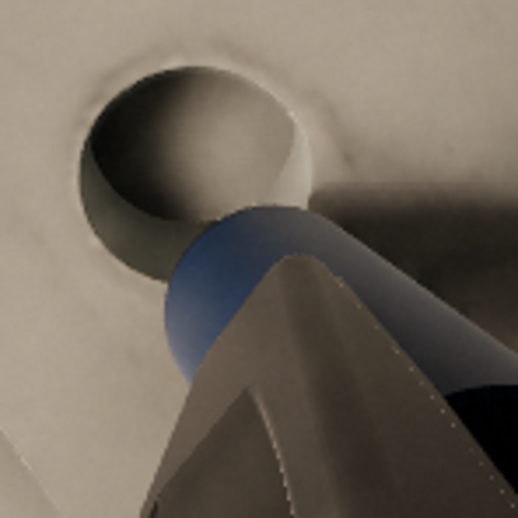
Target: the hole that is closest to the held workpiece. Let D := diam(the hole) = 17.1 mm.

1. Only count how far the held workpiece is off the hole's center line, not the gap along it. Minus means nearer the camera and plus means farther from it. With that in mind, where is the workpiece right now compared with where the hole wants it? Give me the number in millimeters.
+8.1 mm
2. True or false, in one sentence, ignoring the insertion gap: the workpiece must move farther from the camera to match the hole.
False, it must not move farther from the camera.
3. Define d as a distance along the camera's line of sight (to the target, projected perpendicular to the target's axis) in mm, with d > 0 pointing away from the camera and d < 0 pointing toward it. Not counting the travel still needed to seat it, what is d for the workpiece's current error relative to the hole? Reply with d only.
8.1
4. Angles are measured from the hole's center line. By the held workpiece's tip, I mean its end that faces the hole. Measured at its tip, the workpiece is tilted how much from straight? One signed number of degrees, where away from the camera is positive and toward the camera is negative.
+10°
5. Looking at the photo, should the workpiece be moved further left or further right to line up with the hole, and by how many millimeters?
Further left, 4.3 mm
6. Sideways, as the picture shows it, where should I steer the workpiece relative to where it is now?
Further left
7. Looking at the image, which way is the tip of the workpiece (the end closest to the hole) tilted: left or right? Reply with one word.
left
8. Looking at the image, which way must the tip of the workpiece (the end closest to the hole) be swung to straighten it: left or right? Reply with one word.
right
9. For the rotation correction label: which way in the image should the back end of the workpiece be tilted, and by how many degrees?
Left, 9°
